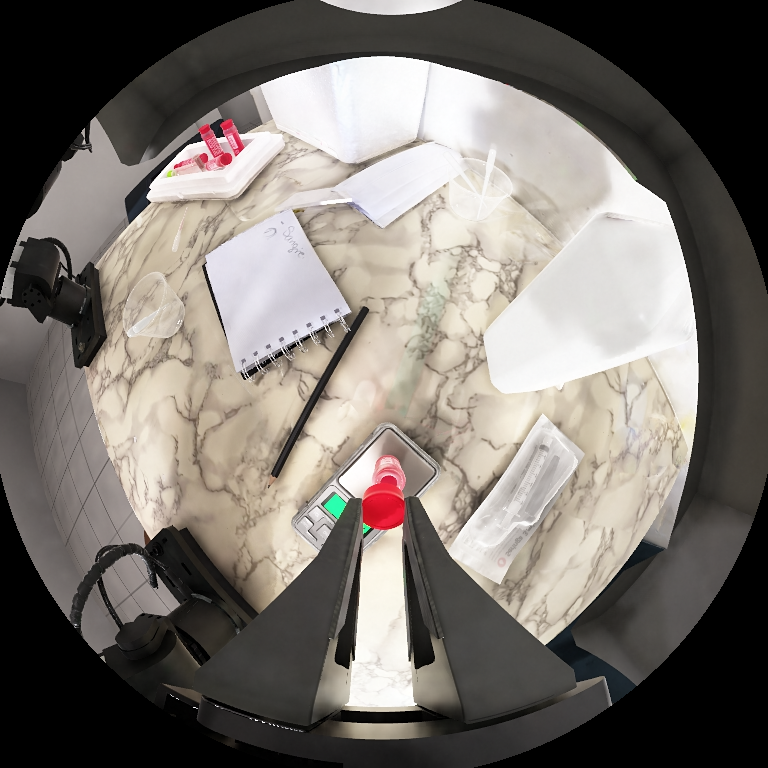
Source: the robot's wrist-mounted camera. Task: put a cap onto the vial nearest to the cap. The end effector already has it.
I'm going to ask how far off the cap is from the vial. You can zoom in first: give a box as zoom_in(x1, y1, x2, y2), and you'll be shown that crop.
zoom_in(340, 430, 440, 530)
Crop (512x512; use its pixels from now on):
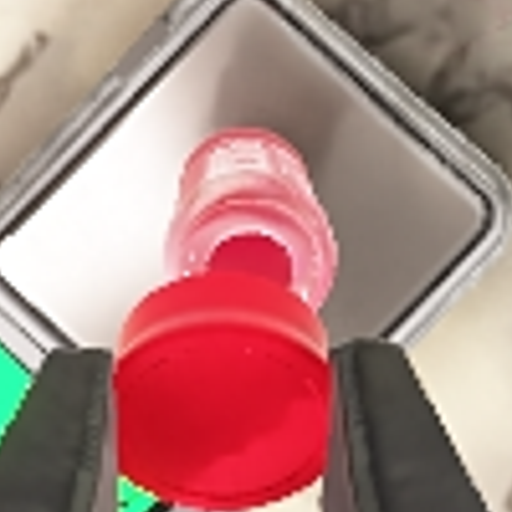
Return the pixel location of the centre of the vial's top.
(250, 277)
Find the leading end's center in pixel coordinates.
(222, 352)
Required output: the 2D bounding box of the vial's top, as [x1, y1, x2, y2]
[173, 203, 327, 350]
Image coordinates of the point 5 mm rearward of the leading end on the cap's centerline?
(222, 393)
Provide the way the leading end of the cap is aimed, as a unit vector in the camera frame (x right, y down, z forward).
[0.00, -0.24, 0.97]
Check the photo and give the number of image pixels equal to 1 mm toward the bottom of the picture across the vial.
9.4
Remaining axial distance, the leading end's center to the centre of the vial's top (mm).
Can't tell exactly when looking along the axis: probably 26 to 41 mm. A side view would help.
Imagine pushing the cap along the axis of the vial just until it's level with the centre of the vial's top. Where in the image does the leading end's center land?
(223, 262)
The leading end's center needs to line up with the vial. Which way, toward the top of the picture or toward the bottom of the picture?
Down
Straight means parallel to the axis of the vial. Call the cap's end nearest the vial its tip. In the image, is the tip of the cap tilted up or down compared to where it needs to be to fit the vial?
up
